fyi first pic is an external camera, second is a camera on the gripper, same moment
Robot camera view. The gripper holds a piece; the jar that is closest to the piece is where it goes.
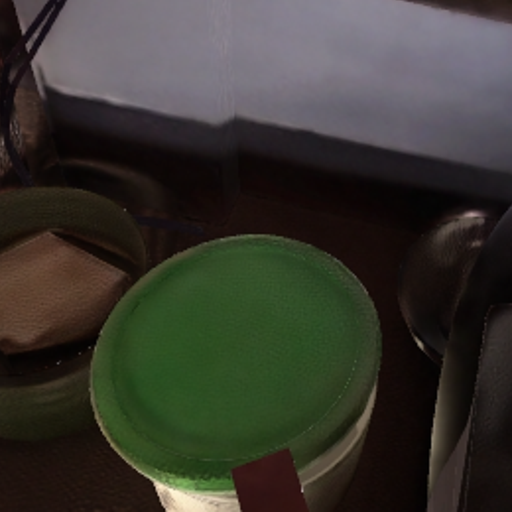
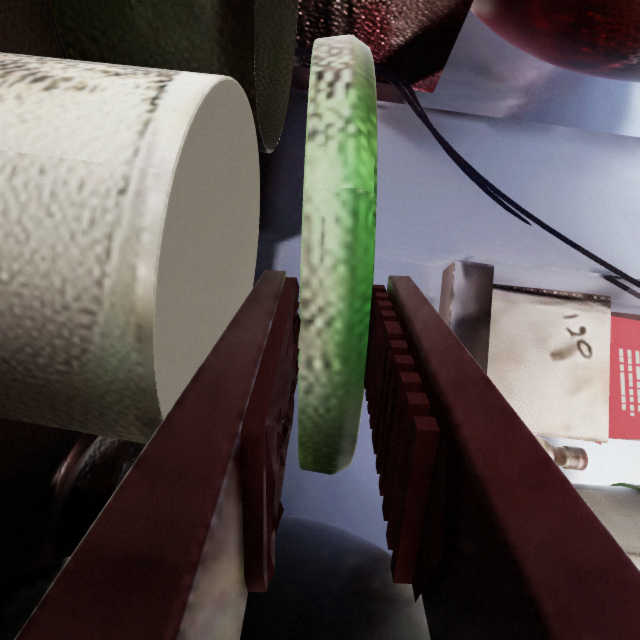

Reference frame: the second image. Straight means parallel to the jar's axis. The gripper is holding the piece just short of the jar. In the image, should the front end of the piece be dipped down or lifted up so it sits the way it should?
up
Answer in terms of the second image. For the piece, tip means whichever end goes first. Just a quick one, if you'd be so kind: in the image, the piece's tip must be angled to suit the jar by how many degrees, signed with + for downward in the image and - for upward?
-6°
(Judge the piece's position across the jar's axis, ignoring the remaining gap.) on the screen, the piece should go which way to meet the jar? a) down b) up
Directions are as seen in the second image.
a
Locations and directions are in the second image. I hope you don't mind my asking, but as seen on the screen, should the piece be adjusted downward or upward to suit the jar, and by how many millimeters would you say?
Downward, 5.4 mm
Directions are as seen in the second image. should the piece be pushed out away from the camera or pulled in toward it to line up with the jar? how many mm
pushed out away from the camera, 5.0 mm
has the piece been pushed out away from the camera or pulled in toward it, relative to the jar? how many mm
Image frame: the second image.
pulled in toward the camera, 5.0 mm
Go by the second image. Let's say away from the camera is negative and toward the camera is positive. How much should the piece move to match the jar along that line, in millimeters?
-5.0 mm
